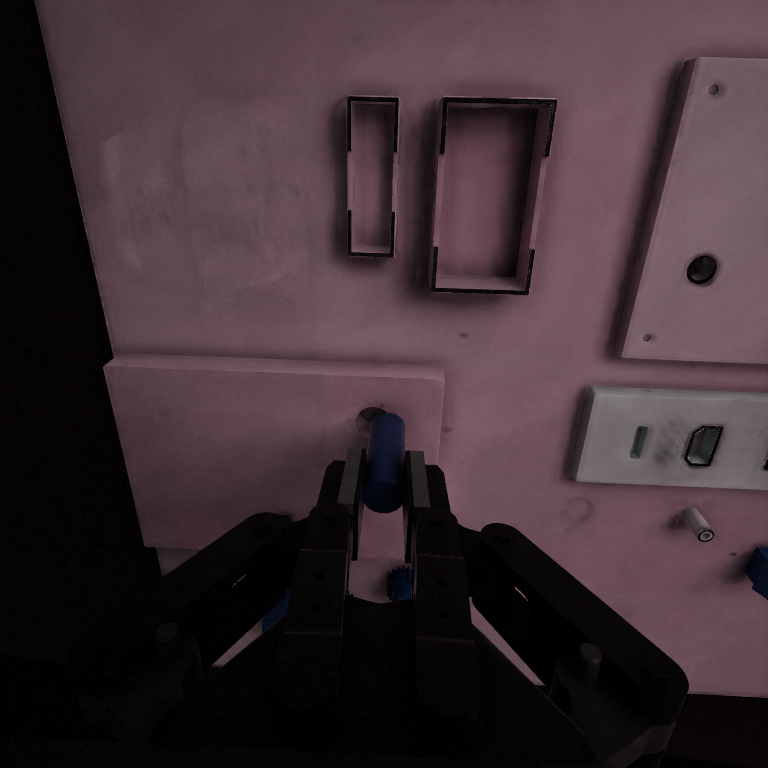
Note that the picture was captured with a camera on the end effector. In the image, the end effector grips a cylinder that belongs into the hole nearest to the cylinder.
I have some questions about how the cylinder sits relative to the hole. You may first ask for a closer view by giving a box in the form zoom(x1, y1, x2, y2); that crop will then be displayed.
zoom(300, 370, 460, 530)
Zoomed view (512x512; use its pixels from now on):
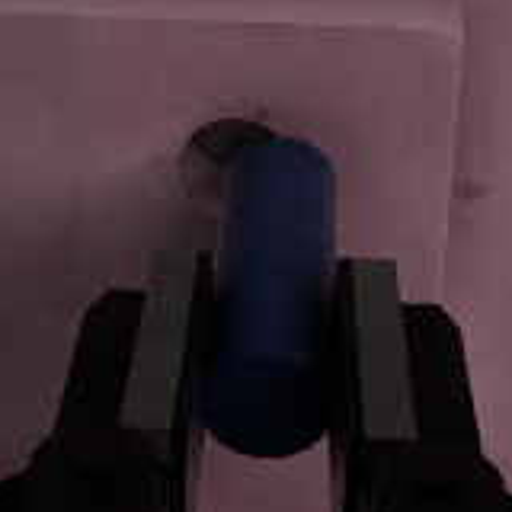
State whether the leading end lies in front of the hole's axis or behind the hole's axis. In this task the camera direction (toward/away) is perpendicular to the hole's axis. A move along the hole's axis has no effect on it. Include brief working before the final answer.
Leading end at (281, 183), hole at (234, 170)
Gap along the axis ≈ 5.3 mm
Pushed straight in, it lands at (283, 164)
Its miss has a component of 11.0 px toward the viewer
Scale that way ≈ 6.2 px/mm
Offset = 11.0 / 6.2 = 1.8 mm
Final answer: in front
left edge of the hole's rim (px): (177, 164)
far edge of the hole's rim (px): (230, 219)
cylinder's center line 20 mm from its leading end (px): (276, 263)
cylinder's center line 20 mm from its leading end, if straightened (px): (275, 264)
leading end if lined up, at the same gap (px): (232, 190)
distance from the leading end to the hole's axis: 6.9 mm
